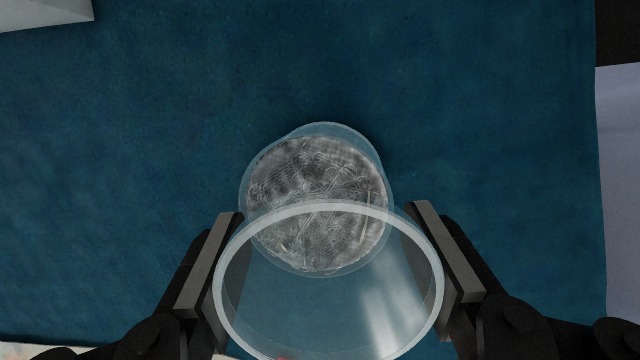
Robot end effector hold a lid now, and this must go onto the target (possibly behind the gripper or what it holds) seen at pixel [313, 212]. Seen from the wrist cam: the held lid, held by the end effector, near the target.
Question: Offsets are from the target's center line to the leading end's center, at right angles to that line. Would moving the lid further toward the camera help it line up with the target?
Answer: Yes

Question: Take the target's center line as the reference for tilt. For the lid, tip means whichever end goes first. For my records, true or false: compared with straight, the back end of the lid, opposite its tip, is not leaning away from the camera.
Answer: False

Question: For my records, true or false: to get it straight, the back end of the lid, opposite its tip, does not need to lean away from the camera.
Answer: True

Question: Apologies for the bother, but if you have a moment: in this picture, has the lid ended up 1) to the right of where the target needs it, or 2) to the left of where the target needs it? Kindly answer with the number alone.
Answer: 1

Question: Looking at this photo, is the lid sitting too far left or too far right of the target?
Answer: It's sitting too far right.

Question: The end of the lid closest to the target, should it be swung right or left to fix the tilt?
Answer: It should be swung right.

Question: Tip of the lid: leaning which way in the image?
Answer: Left
